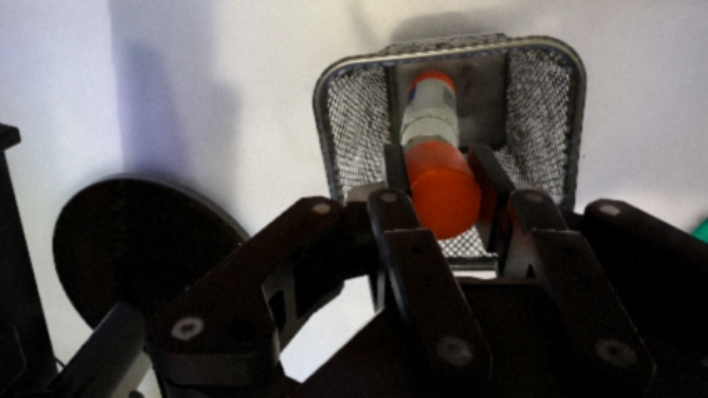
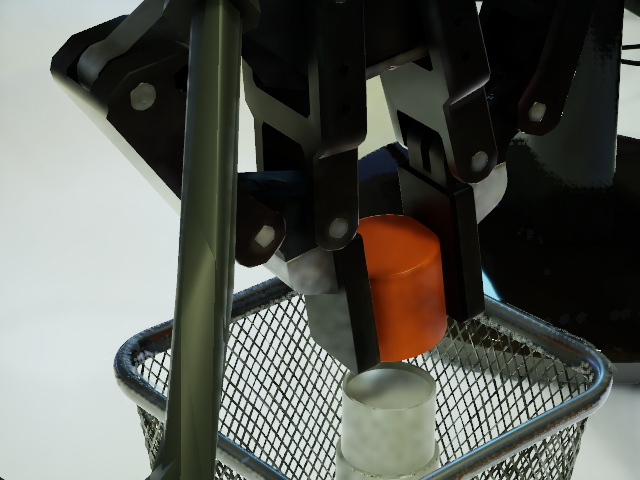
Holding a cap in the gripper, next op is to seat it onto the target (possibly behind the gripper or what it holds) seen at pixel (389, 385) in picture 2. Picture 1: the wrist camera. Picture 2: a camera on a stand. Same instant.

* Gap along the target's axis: 18.6 mm
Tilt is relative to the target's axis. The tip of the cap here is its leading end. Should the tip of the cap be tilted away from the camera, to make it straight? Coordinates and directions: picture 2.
No
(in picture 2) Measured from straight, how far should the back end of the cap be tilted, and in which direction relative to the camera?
7°, away from the camera
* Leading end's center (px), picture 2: x=391, y=327
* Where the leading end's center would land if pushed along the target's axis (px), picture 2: x=390, y=391
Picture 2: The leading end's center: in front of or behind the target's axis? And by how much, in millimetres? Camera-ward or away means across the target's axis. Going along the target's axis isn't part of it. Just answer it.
2.9 mm in front
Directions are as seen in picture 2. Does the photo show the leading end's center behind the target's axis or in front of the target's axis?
In front
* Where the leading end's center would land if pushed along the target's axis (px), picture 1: x=431, y=155
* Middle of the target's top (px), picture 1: x=427, y=160
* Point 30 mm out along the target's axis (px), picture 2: x=391, y=281
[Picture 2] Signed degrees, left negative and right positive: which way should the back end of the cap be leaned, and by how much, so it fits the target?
+6°
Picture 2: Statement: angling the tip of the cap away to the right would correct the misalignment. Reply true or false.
false
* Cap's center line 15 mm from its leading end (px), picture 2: x=386, y=278
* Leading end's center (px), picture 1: x=431, y=175
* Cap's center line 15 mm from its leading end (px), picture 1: x=437, y=193
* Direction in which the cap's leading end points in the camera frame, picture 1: [0.01, -0.46, 0.89]
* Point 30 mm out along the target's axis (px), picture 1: x=425, y=195
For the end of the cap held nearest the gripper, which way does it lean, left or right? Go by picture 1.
right
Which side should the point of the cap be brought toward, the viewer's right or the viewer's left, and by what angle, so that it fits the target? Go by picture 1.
The viewer's right, 9°
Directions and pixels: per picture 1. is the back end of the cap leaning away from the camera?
no
